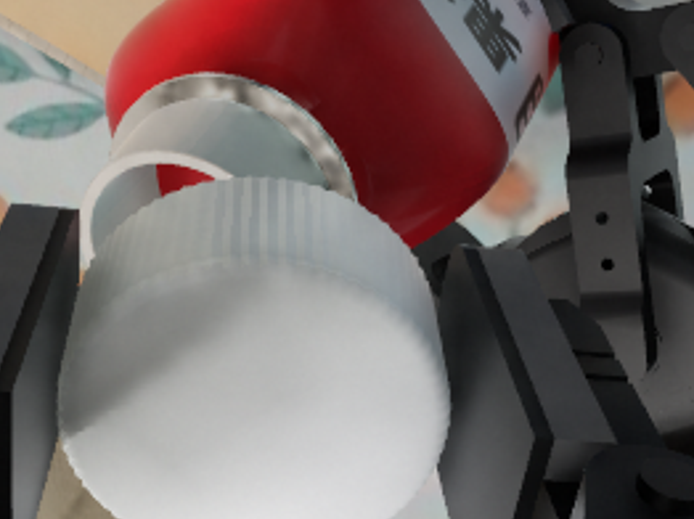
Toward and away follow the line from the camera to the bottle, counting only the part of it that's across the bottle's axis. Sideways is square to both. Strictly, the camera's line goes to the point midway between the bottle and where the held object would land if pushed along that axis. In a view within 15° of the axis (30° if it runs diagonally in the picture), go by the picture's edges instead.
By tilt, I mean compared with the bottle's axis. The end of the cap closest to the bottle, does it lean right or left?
It leans left.

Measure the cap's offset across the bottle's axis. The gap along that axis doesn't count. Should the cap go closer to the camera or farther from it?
Farther

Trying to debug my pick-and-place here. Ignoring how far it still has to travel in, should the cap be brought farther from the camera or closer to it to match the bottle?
Farther

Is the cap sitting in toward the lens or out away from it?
in

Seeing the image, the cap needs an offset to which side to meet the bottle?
The left

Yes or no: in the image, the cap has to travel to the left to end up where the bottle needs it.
Yes

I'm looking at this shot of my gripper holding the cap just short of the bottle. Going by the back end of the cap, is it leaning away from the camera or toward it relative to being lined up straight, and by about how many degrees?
Toward the camera, 11°

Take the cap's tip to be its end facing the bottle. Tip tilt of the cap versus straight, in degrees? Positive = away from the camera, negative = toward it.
+11°

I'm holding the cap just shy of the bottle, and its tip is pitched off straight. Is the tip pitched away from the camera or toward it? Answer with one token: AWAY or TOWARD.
AWAY
